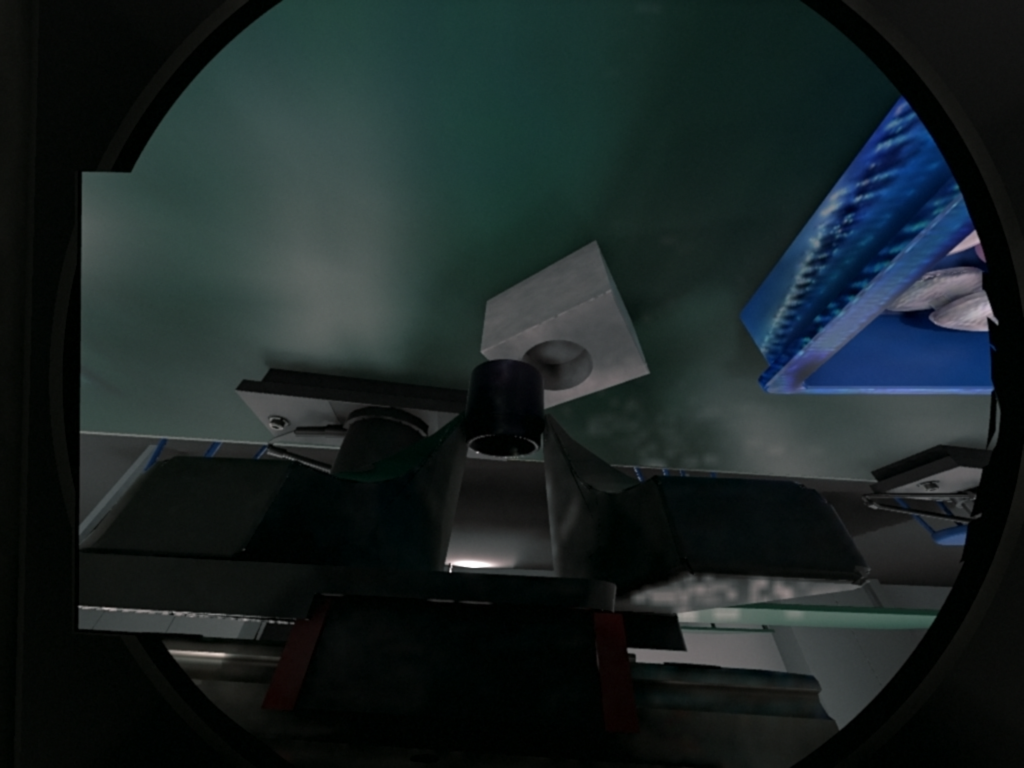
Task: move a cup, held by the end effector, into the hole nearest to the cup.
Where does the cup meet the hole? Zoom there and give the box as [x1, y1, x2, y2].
[310, 140, 620, 450]
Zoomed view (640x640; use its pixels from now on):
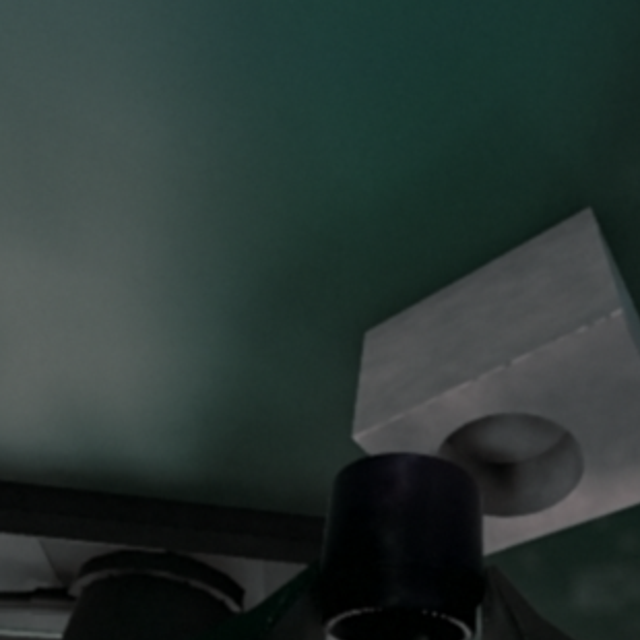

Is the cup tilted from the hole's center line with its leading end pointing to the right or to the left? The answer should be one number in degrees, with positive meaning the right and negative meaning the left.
+1

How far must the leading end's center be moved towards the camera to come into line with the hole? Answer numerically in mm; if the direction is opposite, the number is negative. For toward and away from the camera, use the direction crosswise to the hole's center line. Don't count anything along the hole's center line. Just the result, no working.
-5.9

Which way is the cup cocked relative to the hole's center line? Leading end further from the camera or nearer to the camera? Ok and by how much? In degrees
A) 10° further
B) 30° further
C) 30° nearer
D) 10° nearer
D

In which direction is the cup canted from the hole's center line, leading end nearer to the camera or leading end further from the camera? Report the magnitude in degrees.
nearer, 10°

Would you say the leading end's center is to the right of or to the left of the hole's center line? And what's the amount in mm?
left, 25.9 mm

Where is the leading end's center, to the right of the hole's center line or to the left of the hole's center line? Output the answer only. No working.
left
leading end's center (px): [407, 493]
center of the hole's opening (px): [508, 469]
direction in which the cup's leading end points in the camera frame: [0.03, -0.87, 0.50]

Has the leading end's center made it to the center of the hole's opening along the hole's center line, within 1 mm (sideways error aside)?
no
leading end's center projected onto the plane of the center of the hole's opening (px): [408, 457]
